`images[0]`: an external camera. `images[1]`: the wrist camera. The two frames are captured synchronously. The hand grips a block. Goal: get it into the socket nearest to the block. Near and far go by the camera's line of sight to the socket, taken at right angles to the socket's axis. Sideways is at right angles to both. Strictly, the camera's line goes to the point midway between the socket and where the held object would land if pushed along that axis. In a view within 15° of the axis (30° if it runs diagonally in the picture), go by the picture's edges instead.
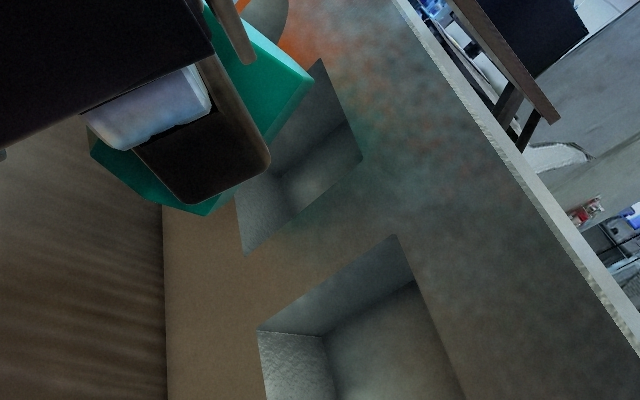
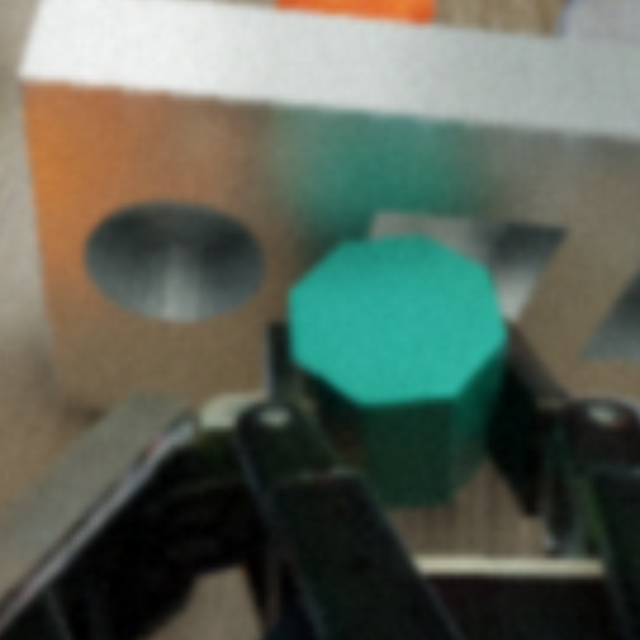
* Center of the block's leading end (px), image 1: (259, 131)
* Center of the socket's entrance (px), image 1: (282, 156)
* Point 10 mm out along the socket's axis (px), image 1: (252, 141)
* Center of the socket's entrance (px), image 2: (442, 288)
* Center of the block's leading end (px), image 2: (385, 302)
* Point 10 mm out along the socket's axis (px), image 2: (449, 326)
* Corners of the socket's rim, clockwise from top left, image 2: (376, 210), (569, 228), (496, 352), (335, 339)
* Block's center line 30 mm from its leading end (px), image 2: (403, 428)
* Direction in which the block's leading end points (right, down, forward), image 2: [0.00, -0.75, 0.66]
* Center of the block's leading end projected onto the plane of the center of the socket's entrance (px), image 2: (384, 294)
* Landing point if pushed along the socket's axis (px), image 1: (266, 134)
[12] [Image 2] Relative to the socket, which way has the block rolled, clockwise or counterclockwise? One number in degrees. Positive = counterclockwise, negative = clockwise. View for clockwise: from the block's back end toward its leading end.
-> 15.6
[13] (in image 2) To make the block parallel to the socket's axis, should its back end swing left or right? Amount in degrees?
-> Left, 1.5°
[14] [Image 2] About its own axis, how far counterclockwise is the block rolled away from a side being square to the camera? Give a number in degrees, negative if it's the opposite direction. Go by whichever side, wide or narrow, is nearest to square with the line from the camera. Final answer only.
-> -2.9
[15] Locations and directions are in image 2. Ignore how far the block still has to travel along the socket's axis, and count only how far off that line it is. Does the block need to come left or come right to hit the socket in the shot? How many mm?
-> Right, 12.1 mm
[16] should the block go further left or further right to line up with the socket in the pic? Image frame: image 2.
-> further right
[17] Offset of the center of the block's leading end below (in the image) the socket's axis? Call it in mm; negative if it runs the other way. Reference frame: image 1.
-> -3.2
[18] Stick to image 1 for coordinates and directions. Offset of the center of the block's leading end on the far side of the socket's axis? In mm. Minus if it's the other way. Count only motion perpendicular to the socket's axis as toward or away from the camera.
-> 11.6
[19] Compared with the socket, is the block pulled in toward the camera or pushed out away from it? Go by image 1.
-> Pushed out
